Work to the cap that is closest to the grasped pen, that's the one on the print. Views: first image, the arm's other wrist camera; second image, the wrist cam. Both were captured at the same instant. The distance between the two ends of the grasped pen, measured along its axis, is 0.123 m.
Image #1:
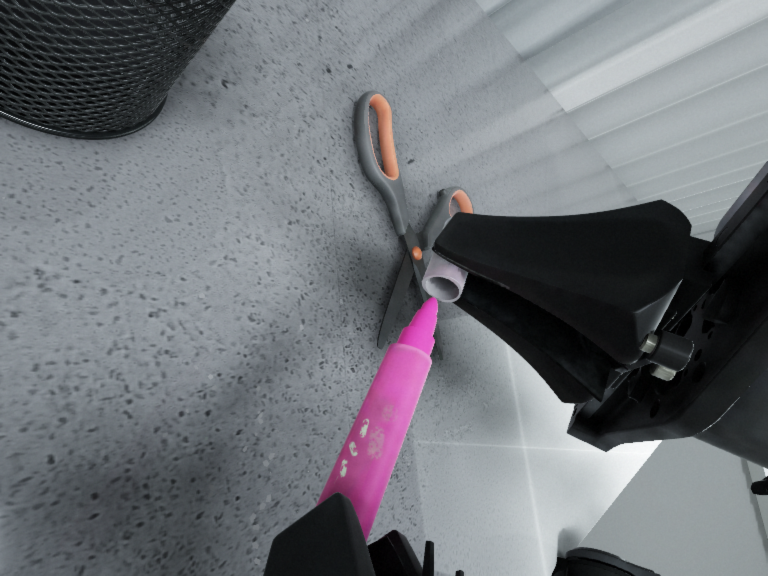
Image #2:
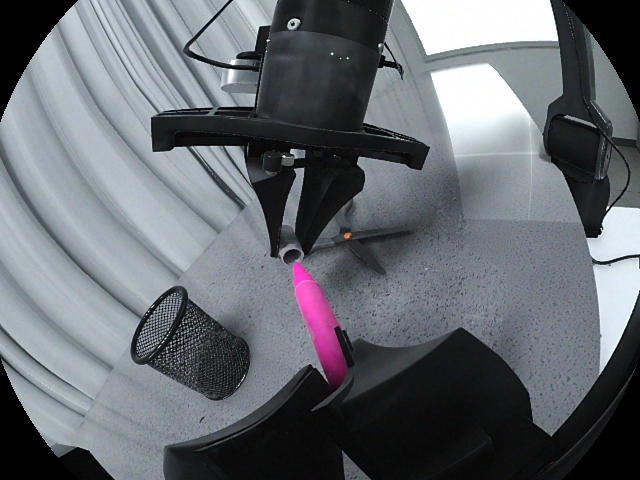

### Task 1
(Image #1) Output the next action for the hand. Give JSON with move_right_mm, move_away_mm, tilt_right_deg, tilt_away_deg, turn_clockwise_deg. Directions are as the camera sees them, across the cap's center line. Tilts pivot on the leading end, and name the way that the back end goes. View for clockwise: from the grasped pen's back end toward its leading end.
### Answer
{"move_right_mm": 1.6, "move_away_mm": -1.7, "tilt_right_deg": 2, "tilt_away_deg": -1, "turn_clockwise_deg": 0}
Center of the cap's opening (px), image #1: [442, 288]
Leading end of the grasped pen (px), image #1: [434, 298]
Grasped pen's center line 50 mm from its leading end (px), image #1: [380, 427]
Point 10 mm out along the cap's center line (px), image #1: [434, 309]
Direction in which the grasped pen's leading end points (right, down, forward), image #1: [0.38, -0.74, 0.55]
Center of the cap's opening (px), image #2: [292, 257]
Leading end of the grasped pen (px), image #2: [295, 263]
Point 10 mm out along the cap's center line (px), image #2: [296, 266]
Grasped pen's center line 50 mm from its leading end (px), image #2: [321, 323]
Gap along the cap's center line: 4 mm
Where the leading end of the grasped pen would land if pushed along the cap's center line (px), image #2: [294, 259]
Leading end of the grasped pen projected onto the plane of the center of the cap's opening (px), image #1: [437, 289]

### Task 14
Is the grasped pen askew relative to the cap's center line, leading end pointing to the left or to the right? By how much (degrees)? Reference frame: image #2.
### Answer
0°
